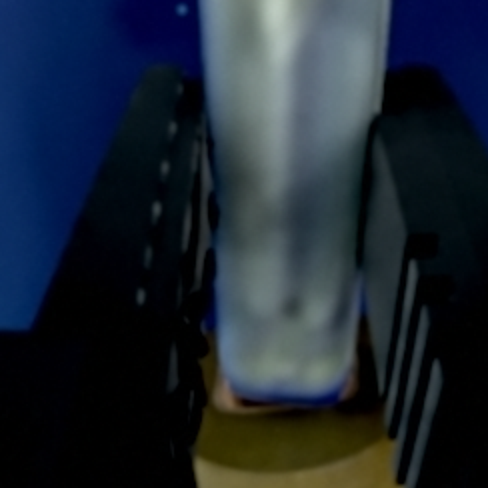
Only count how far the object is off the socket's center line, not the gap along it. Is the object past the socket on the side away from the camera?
No
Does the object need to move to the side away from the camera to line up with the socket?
Yes
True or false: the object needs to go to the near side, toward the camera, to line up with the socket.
False
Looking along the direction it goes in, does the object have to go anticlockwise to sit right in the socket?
Yes
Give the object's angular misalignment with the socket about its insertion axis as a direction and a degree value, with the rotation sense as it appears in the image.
clockwise 8 deg
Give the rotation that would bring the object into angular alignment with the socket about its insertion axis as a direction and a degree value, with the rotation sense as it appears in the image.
anticlockwise 8 deg
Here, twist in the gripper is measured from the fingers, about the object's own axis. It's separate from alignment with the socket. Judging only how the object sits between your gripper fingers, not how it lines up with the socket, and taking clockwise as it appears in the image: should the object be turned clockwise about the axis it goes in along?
No
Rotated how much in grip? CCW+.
-9°
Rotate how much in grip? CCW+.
+9°
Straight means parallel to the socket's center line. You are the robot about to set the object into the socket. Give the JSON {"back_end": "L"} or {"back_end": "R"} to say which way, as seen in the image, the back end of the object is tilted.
{"back_end": "R"}
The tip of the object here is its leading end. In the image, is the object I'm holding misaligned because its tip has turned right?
No
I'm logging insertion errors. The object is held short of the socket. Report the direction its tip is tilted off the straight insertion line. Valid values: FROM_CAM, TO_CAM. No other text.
FROM_CAM
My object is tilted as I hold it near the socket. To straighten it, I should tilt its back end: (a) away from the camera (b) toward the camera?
a
